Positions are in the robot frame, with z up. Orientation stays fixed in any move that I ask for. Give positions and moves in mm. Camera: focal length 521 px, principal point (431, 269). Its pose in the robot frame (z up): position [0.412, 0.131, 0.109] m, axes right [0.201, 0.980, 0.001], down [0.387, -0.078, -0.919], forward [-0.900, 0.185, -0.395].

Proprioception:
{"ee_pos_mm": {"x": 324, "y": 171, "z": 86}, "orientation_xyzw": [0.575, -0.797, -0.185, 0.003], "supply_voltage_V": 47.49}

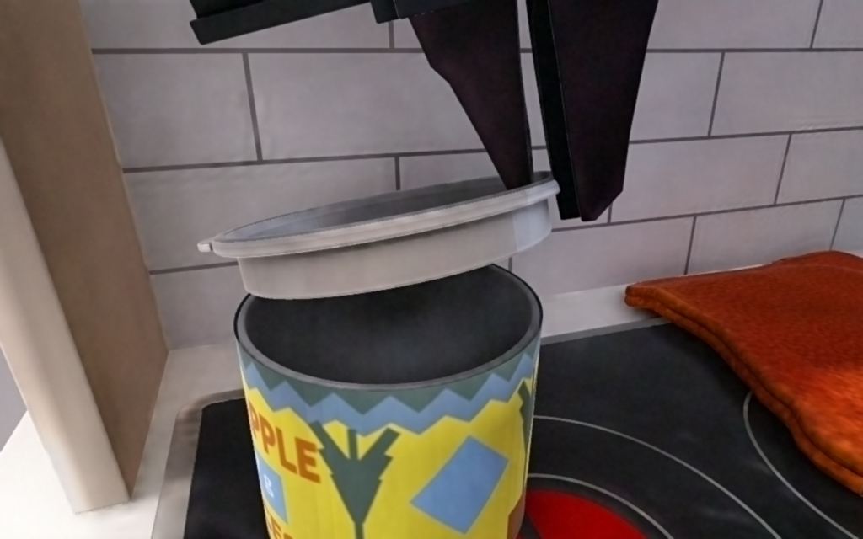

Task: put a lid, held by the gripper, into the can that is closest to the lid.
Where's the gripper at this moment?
{"x": 324, "y": 171, "z": 86}
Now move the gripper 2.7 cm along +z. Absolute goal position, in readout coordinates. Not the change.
{"x": 324, "y": 171, "z": 113}
